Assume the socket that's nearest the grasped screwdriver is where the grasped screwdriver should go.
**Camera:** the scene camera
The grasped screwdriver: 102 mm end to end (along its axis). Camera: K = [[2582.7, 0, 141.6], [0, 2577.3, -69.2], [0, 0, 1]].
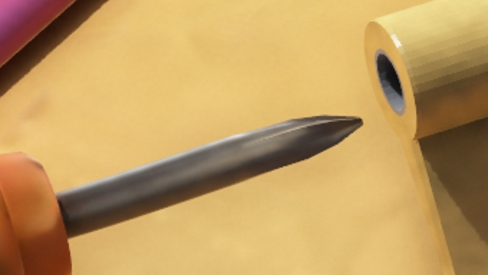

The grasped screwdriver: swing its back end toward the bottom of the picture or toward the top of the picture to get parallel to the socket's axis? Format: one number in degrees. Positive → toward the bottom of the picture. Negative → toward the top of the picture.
1
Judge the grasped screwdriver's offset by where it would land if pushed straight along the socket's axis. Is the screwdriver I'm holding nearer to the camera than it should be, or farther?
It's nearer than it should be.
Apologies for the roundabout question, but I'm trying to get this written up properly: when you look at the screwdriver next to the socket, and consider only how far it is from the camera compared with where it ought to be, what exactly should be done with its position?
Move it farther from the camera
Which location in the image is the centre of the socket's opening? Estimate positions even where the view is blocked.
(389, 81)
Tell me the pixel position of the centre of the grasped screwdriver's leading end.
(361, 120)
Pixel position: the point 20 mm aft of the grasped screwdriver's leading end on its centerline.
(206, 167)
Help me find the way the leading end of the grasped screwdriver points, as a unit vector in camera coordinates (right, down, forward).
[0.94, -0.26, 0.23]
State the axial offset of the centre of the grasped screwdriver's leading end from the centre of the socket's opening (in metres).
0.0059
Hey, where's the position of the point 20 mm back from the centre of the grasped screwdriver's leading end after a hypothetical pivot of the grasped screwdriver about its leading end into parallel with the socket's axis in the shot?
(207, 169)
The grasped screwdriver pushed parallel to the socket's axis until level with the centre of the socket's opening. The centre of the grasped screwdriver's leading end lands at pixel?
(406, 106)
